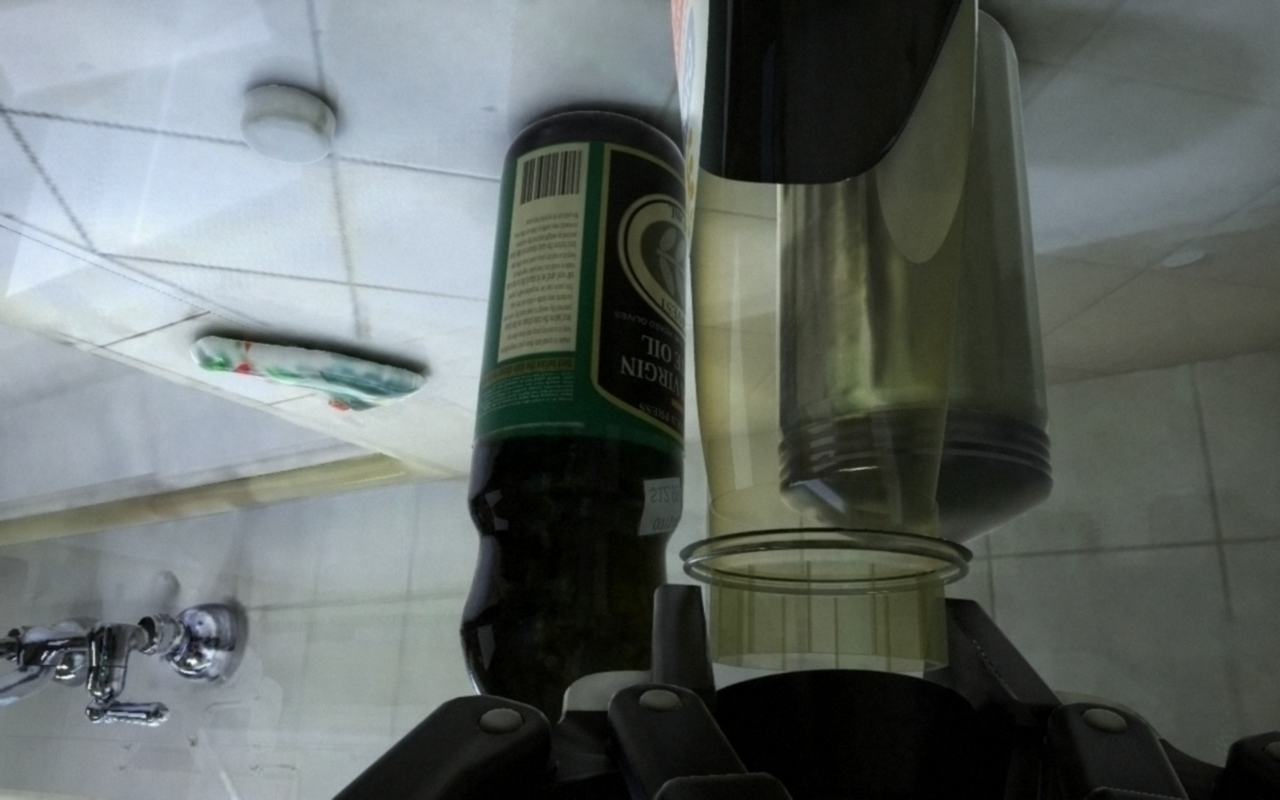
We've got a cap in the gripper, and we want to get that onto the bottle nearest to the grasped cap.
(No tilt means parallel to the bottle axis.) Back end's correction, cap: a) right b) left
b

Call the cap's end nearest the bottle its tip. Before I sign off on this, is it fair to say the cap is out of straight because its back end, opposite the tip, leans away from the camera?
No
